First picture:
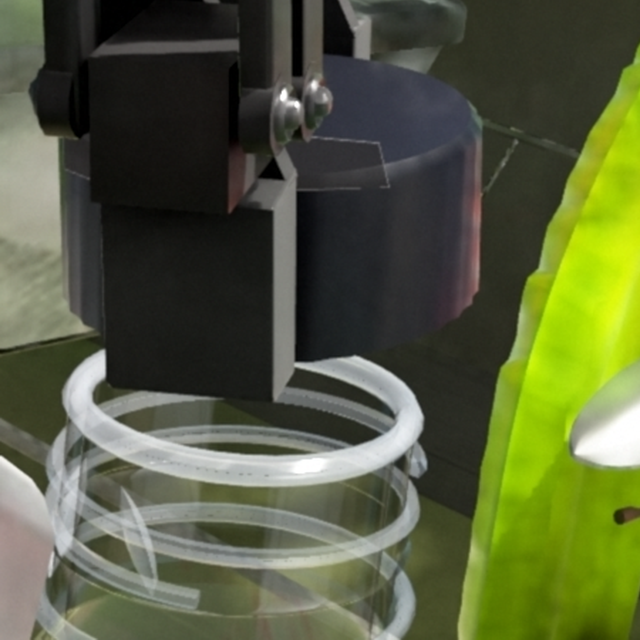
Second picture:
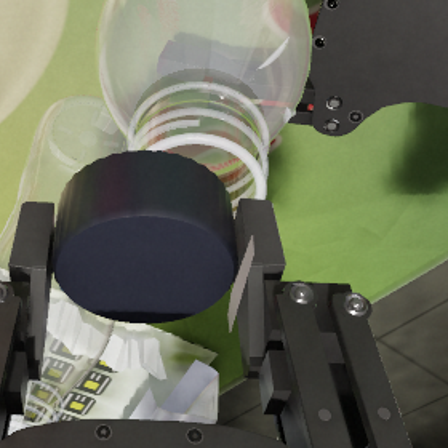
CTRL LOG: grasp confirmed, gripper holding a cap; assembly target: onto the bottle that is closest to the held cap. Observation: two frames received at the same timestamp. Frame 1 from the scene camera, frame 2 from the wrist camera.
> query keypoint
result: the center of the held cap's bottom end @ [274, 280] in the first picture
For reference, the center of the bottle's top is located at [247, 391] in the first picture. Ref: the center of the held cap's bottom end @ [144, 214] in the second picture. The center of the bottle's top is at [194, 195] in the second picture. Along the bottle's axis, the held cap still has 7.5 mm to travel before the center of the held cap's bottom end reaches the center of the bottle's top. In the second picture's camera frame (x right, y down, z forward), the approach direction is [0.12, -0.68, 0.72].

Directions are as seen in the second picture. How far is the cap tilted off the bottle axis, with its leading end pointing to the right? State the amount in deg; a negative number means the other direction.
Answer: -5
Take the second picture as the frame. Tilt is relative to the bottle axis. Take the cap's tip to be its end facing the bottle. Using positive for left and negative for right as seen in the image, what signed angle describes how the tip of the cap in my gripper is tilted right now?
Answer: 5°
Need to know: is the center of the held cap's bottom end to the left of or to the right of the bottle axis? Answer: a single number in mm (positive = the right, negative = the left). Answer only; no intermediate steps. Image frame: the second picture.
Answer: -11.3
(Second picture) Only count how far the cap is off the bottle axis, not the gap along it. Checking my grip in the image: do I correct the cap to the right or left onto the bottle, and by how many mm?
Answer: Right, 11.3 mm
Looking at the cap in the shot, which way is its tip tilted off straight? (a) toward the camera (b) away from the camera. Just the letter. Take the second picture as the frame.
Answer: a
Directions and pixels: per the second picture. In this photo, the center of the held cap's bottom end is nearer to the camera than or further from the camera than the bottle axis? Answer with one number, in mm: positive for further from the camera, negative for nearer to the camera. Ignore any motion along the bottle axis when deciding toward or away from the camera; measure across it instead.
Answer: +0.8
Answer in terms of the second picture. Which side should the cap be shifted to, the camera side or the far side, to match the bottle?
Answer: The camera side, 0.8 mm.
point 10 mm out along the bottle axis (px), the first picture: [259, 291]
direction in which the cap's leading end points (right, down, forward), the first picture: [-0.06, 0.95, 0.30]
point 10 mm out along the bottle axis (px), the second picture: [193, 223]
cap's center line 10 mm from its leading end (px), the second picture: [144, 247]
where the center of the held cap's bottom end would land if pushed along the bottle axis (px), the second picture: [147, 193]
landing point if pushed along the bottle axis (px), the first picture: [265, 351]
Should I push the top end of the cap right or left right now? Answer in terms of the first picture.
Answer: Right
